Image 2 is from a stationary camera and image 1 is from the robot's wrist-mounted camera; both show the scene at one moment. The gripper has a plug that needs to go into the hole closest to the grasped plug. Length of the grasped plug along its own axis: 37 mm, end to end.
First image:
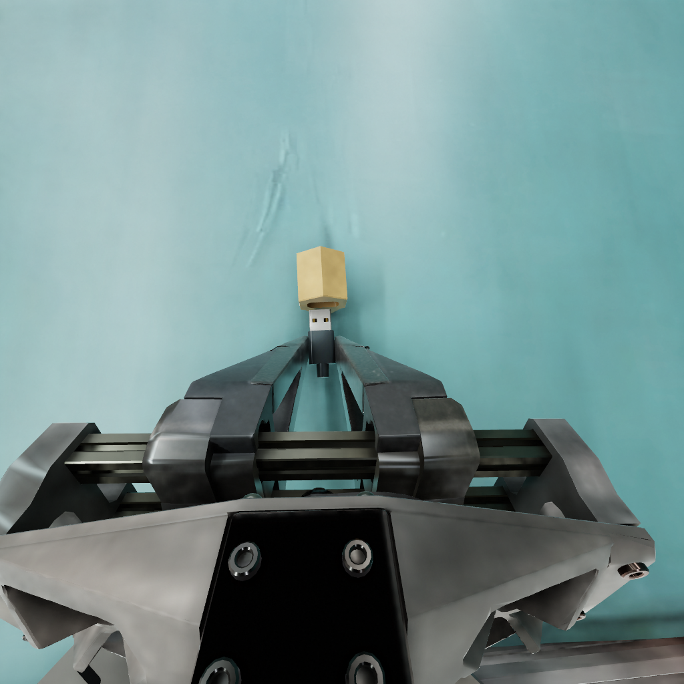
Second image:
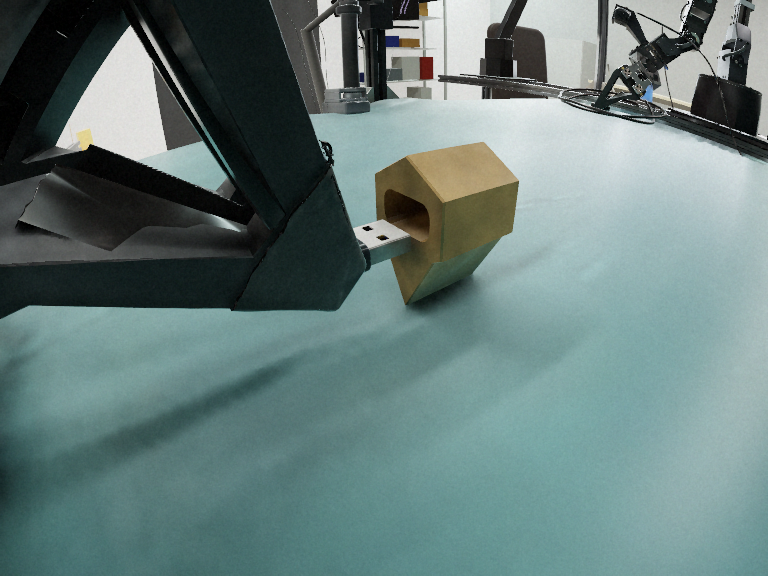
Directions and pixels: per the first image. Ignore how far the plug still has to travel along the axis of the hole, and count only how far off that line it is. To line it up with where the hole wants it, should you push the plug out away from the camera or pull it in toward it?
Pull in

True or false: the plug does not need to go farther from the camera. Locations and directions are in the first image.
True

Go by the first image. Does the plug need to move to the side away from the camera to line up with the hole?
No

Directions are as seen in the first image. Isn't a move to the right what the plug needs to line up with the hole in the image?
Yes
